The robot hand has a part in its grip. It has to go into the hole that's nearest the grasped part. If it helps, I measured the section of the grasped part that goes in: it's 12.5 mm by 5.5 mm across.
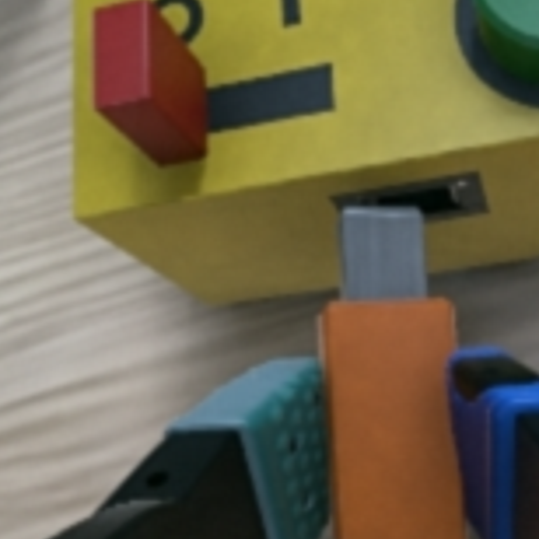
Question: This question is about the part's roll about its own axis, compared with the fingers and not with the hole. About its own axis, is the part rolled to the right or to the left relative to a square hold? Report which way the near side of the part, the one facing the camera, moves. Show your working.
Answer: Across its leading end, its midline runs from [337, 210] to [418, 210]
Square in the fingers, that would run from [337, 212] to [419, 207]
So it's rolled about 14° to the right
So: Right
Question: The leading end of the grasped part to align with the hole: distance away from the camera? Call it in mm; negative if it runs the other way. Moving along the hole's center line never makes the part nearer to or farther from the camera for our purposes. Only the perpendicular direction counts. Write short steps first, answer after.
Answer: Leading end at [378, 210], hole at [412, 204]
Gap along the axis ≈ 4.6 mm
Pushed straight in, it lands at [376, 182]
Its miss has a component of 25.1 px nearer to the camera
Scale that way ≈ 3.03 px/mm
Offset = 25.1 / 3.03 = 8.3 mm
So: 8.3
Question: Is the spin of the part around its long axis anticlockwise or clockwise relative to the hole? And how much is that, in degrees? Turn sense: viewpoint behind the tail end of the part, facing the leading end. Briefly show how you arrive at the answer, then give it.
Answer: Across its leading end, its midline runs from [337, 210] to [418, 210]
Matched to the hole, that would run from [338, 214] to [419, 206]
So it's rolled about 23° clockwise
So: Clockwise, 23°
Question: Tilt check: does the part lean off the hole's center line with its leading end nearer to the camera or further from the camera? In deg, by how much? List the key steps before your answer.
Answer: If it were straight, the part would be seen about 64° from end-on
It's seen about 77° from end-on
Its tail end leans 77 - 64 = 13° further from the camera, so its leading end points nearer to the camera
So: Nearer, 13°
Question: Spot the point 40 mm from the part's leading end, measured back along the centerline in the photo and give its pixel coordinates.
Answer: [395, 472]
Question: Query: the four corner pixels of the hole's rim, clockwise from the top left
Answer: [362, 201], [452, 186], [459, 207], [375, 221]
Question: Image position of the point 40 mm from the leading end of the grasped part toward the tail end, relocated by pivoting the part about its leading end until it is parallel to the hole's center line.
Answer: [399, 472]
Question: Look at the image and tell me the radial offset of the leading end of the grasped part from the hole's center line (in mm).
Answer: 9.8 mm
